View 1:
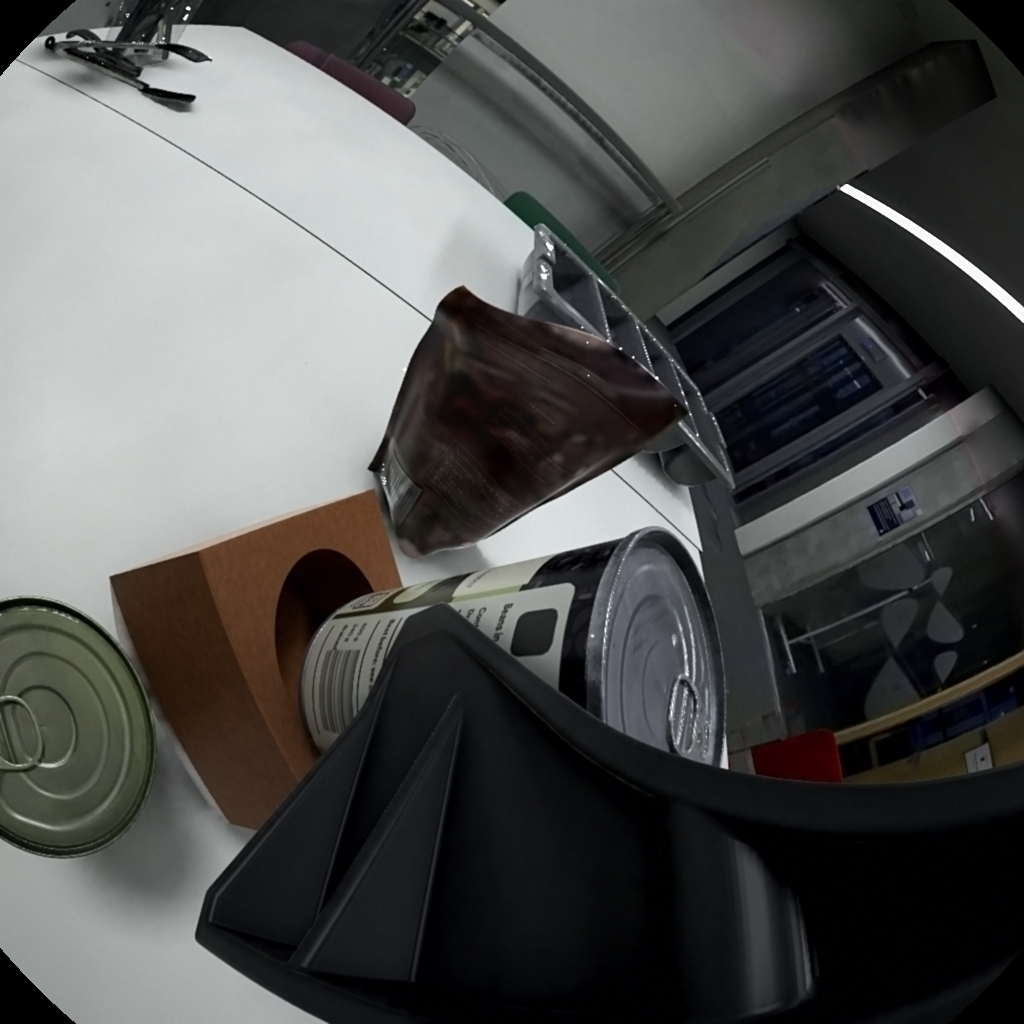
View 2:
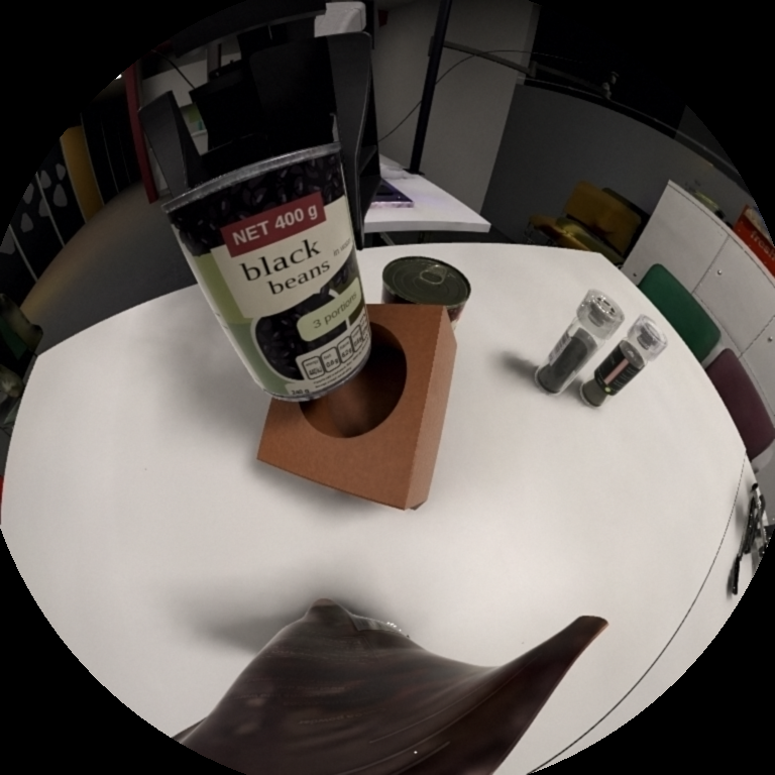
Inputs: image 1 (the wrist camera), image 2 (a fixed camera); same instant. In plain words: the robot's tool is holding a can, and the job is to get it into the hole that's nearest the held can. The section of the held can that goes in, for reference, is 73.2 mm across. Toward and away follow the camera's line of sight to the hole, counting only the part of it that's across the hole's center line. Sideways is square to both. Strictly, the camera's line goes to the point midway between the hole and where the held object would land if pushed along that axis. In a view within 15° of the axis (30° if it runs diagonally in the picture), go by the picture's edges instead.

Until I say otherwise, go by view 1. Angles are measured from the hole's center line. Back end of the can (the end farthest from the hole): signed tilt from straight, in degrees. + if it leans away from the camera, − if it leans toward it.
-25.2°
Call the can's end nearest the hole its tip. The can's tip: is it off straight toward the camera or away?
Away, by 25.2°.
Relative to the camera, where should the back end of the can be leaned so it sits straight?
Away from the camera
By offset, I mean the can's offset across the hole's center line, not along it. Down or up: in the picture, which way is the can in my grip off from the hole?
down
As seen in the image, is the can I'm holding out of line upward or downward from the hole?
downward
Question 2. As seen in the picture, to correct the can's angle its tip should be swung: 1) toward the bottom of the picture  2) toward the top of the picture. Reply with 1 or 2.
1
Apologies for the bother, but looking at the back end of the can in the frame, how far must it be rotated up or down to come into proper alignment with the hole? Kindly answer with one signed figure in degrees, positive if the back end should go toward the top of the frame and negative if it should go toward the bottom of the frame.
+3.4°
